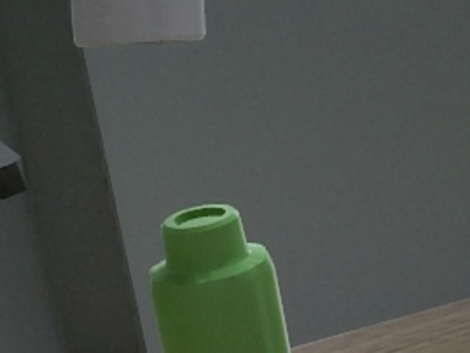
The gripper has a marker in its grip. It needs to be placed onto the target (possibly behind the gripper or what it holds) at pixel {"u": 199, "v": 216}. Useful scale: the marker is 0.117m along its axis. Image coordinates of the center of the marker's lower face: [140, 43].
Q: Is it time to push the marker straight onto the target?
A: Not yet. Tilt the marker's rear end 8° to the left and 14° toward the viewer, pivoting on its bottom. Move the marker 3.1 mm to the right and 1.3 mm toward the viewer. Then push it straight on.
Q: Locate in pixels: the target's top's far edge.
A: [196, 205]
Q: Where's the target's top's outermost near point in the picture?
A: [201, 227]
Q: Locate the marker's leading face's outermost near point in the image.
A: [141, 42]
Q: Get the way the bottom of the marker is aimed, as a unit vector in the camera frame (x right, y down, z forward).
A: [0.06, 0.99, 0.11]
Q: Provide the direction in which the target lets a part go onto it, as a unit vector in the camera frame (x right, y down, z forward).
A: [0.19, 0.92, 0.34]
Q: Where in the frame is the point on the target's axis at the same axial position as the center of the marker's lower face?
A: [163, 40]
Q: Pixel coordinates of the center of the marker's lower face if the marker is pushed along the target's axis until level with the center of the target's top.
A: [175, 218]
